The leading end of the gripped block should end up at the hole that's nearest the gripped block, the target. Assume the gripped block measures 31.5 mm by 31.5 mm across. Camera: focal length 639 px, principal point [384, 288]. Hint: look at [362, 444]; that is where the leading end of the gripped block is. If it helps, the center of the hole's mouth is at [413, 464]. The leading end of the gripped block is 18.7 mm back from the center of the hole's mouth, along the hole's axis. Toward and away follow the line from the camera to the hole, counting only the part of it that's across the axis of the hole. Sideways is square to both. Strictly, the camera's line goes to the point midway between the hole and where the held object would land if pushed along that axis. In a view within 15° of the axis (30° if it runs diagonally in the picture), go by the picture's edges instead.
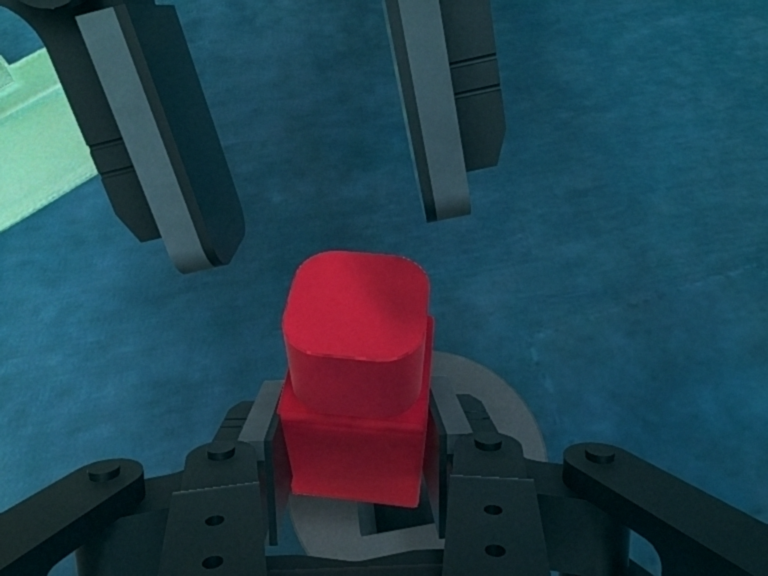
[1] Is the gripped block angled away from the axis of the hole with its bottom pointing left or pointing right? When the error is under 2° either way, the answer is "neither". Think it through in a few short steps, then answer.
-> Bottom at [362, 444]
50 mm back along its center line: [358, 325]
If it were straight, that would be at [314, 351]
The difference has a component of 51.0 px right
At about 4.92 px/mm, that's 51.0 / 4.92 = 10.4 mm
Its top leans asin(10.4 / 50) = 12° that way, so its bottom points left
Answer: Left
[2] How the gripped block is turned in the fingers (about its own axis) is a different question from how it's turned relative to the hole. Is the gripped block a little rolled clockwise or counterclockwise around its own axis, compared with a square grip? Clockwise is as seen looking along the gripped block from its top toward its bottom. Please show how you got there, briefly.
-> Across its bottom, its midline runs from [304, 438] to [422, 450]
Square in the fingers, that would run from [303, 446] to [422, 442]
So it's rolled about 9° clockwise
Answer: Clockwise
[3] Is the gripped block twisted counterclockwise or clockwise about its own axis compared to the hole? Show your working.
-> Across its bottom, its midline runs from [304, 438] to [422, 450]
Matched to the hole, that would run from [303, 451] to [421, 438]
So it's rolled about 13° clockwise
Answer: Clockwise
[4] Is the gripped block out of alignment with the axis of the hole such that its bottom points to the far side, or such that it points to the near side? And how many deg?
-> Near side, 2°
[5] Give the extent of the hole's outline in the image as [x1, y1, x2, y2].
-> [348, 398, 486, 536]
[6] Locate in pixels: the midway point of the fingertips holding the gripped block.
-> [356, 426]
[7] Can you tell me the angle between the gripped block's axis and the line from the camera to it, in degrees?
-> 29°
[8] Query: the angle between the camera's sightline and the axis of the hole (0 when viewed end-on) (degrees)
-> 21°
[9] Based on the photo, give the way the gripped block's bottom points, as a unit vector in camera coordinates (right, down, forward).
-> [-0.01, 0.67, 0.74]
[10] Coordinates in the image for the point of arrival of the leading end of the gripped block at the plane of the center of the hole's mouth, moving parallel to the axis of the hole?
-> [375, 469]
